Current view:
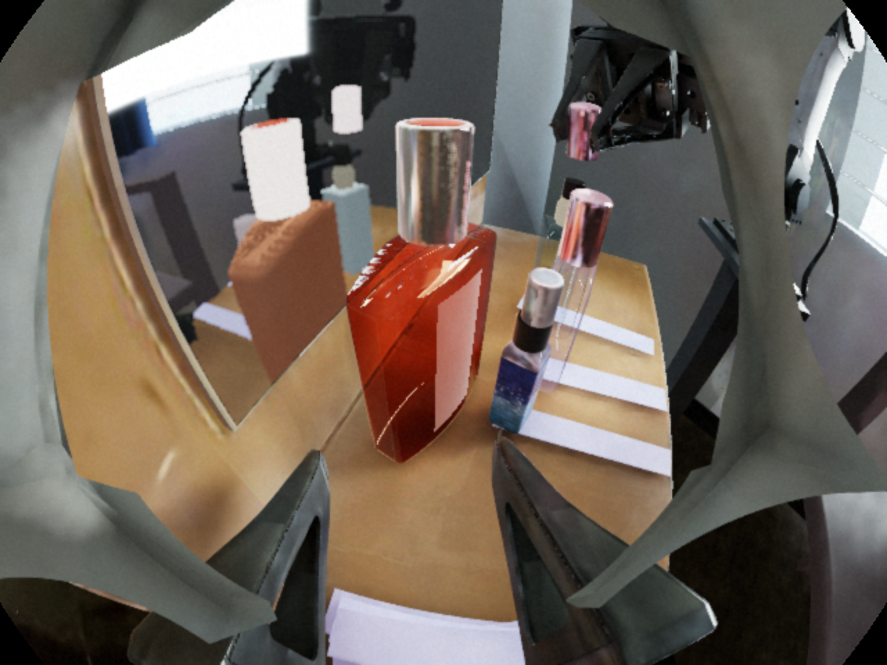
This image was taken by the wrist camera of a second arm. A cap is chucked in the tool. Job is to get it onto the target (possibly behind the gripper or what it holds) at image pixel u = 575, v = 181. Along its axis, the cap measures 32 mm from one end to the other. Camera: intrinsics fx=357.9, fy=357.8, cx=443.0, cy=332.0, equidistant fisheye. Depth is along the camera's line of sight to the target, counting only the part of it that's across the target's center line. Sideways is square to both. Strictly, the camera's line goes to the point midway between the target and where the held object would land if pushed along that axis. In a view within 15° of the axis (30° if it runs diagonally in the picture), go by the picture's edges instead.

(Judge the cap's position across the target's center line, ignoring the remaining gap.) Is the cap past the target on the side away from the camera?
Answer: Yes
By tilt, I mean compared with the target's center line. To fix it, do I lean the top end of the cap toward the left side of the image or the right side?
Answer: Right side
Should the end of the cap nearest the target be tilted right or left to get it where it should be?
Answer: left
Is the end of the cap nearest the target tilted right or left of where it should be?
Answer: right
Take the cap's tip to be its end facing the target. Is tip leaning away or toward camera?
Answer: away
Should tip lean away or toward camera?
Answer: toward
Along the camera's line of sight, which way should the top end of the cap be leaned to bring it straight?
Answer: Away from the camera
